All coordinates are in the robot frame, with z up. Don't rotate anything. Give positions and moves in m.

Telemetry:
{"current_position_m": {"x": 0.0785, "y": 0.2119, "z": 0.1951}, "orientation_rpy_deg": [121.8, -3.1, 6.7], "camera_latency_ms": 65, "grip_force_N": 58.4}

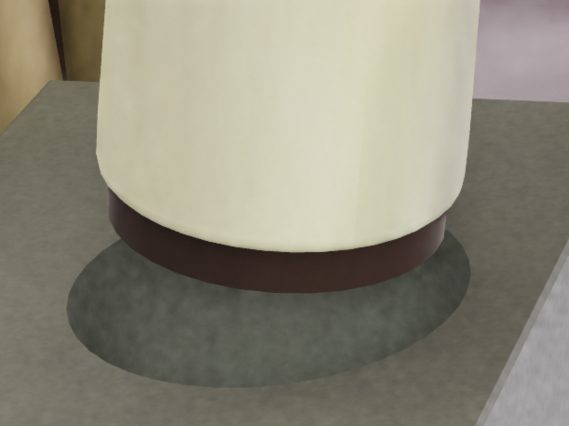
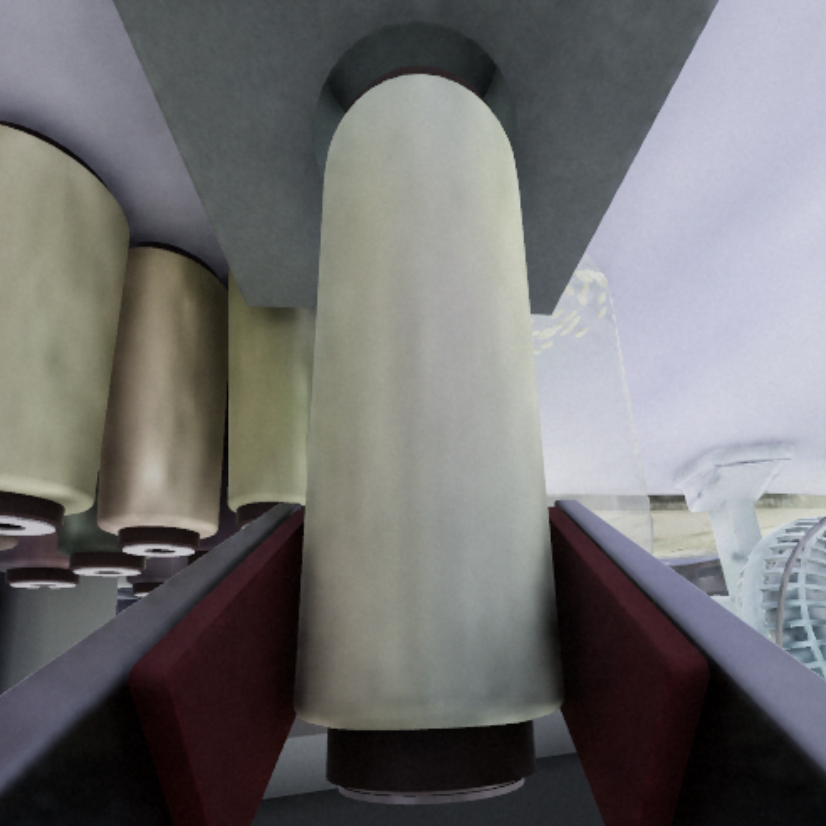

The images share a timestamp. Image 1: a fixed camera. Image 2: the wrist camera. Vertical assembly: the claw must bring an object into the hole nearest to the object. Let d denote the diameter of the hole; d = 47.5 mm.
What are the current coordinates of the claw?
{"x": 0.0785, "y": 0.2119, "z": 0.1951}
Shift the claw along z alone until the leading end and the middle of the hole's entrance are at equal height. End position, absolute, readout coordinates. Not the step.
{"x": 0.0785, "y": 0.2119, "z": 0.1855}
